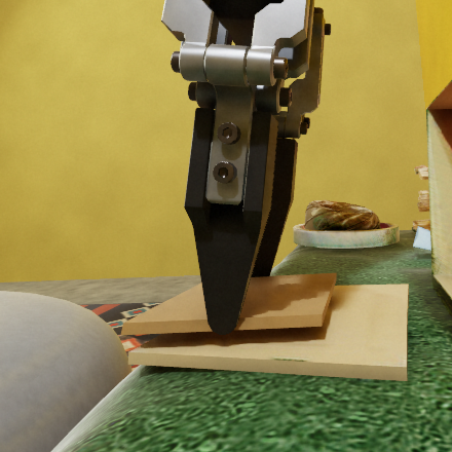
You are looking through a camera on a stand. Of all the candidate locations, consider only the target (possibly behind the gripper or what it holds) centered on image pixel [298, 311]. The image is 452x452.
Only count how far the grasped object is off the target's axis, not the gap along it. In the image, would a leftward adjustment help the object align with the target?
No
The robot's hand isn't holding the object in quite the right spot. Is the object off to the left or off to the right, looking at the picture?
It's off to the left.
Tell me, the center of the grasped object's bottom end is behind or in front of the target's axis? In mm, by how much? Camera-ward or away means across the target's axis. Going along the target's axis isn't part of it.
in front, 0.7 mm
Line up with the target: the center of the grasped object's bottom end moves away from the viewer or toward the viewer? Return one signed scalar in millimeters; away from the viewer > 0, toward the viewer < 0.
0.7
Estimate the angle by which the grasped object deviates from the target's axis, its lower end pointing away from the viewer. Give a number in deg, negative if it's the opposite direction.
0
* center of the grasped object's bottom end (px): [249, 303]
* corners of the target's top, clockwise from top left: [128, 354], [243, 284], [409, 284], [407, 364]
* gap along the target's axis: 4.5 mm
